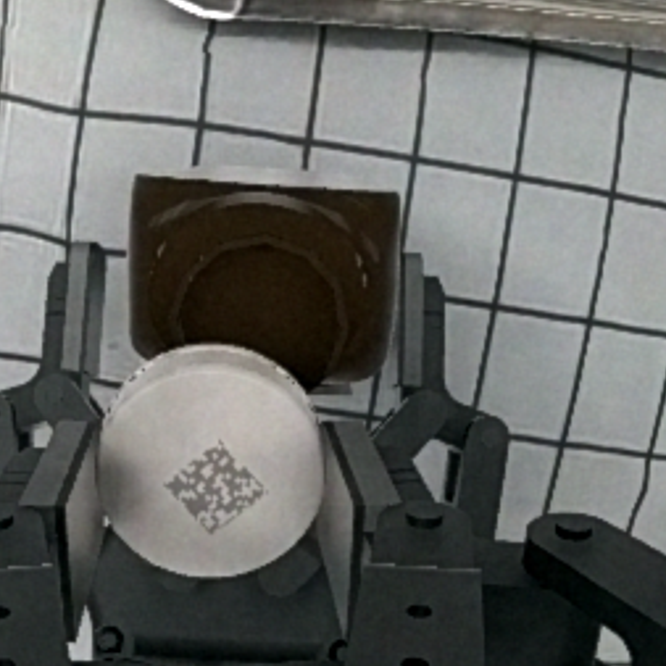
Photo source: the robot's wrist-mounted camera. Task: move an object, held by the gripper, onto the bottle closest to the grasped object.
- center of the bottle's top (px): (258, 325)
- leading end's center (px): (210, 450)
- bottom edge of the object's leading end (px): (210, 549)
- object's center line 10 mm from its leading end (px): (210, 471)
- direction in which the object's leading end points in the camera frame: [0.02, -0.12, 0.99]
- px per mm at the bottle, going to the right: 5.4
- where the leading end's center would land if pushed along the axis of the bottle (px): (215, 427)
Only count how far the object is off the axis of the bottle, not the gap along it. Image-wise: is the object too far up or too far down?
Too far down
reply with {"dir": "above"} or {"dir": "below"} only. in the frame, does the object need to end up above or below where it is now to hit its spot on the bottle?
{"dir": "above"}
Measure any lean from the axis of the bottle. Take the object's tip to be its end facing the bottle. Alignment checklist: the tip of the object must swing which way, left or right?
right
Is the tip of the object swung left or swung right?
It's swung left.
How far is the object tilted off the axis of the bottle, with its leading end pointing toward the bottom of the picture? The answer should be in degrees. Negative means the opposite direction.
-1
